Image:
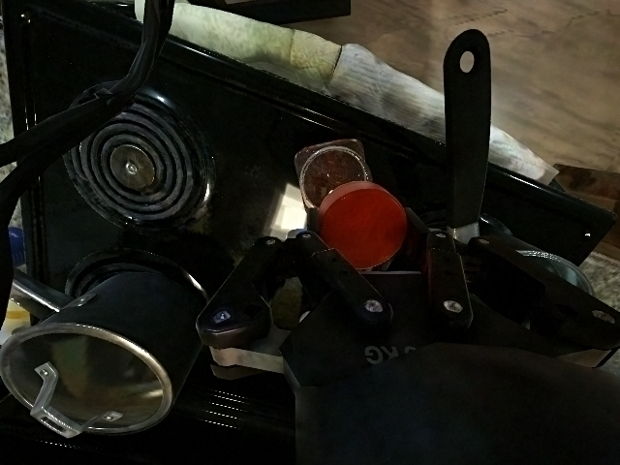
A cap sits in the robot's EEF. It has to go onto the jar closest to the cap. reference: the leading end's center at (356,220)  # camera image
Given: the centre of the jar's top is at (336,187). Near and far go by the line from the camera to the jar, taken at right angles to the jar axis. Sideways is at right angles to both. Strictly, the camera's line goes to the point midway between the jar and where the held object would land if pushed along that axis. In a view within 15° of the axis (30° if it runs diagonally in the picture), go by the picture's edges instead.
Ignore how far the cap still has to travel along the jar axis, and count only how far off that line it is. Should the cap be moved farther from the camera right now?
No

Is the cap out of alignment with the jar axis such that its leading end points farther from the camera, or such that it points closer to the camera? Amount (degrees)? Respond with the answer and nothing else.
closer, 5 degrees

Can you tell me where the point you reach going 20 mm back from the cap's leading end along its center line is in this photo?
(363,232)

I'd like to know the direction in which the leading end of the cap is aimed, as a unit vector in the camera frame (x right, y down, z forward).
[-0.04, -0.42, 0.91]

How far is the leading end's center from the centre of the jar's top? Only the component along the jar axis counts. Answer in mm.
Can't tell exactly when looking along the axis: about 0 to 14 mm. A look from the side would settle it.

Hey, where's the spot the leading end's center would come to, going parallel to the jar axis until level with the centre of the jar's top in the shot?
(354,216)

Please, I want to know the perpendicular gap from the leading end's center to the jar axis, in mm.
25.8 mm
